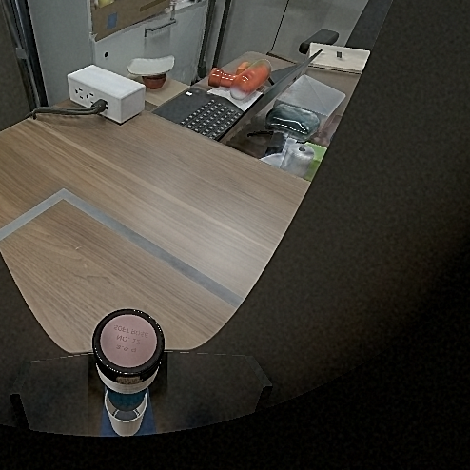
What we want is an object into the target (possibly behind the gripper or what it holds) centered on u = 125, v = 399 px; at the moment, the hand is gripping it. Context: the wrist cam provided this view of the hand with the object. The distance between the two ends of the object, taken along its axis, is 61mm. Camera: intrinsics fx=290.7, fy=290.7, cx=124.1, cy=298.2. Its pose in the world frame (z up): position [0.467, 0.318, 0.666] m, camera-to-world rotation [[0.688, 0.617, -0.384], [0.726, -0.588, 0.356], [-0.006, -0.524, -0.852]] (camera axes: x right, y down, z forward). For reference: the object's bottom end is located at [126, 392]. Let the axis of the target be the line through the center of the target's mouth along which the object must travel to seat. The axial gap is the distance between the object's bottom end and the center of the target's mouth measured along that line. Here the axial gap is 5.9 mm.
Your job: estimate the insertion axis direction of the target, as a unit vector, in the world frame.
[0.00, 0.00, -1.00]
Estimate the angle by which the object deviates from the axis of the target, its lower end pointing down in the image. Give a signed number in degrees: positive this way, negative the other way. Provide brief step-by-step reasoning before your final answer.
Lower end at [126, 392]
50 mm back along its center line: [127, 353]
If it were straight, that would be at [126, 348]
The difference has a component of 4.8 px down in the image
At about 3.32 px/mm, that's 4.8 / 3.32 = 1.4 mm
Its top leans asin(1.4 / 50) = 2° that way, so its lower end points up in the image
Answer: -2
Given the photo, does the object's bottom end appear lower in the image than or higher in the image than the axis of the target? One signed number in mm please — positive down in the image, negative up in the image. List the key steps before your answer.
Lower end at [126, 392], target at [125, 399]
Gap along the axis ≈ 5.9 mm
Pushed straight in, it lands at [126, 395]
Its miss has a component of 3.7 px up in the image
Scale that way ≈ 2.3 px/mm
Offset = 3.7 / 2.3 = 1.6 mm
Answer: -1.6
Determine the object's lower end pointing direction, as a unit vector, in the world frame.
[-0.03, 0.01, -1.00]
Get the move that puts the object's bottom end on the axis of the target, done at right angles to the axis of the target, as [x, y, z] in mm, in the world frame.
[1.0, -1.2, 0.0]
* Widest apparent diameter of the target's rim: 41 px
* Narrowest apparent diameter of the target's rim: 40 px
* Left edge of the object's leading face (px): [108, 392]
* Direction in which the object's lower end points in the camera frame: [0.00, 0.50, 0.87]
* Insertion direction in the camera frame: [0.01, 0.52, 0.85]
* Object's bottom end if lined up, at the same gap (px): [125, 396]
